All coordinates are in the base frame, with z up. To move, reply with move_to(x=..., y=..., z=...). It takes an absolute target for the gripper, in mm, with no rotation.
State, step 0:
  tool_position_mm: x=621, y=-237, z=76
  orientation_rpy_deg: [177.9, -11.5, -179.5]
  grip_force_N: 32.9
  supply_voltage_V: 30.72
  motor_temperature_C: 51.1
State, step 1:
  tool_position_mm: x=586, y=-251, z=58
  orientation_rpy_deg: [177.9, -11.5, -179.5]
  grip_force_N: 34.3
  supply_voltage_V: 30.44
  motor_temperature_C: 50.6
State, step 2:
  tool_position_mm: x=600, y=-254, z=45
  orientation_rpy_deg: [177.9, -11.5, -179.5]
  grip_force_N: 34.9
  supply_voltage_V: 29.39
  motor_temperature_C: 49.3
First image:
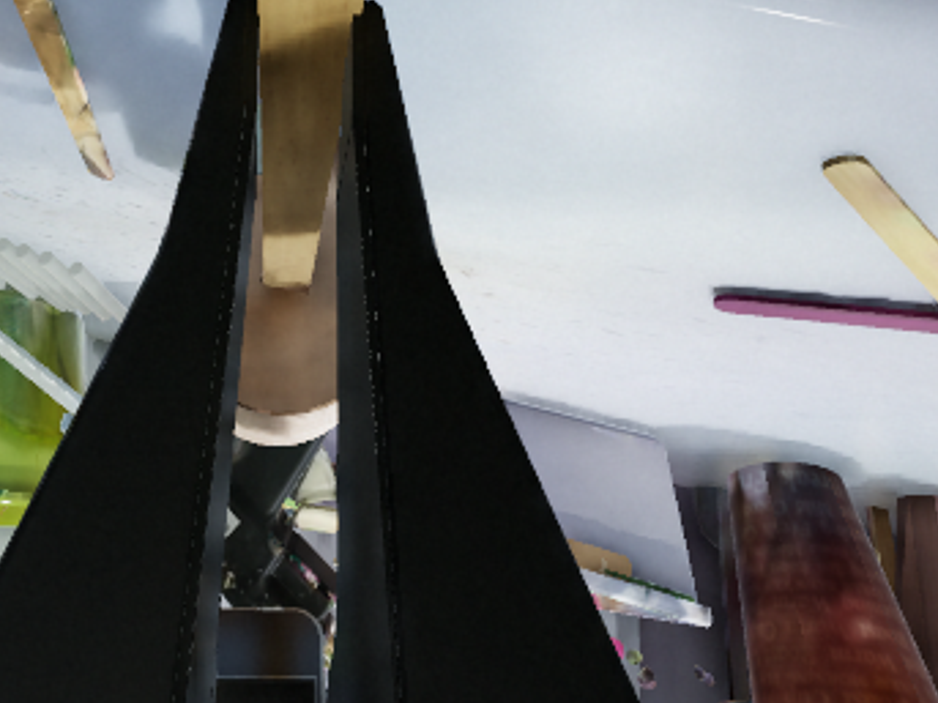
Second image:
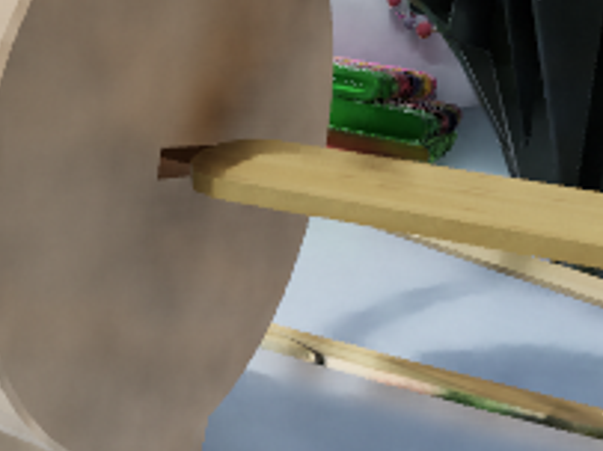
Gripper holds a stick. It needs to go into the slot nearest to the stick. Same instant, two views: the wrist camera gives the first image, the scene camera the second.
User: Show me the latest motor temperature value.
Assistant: 49.3 C
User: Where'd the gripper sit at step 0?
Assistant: x=621, y=-237, z=76
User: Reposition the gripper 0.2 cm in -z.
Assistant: move_to(x=600, y=-254, z=43)
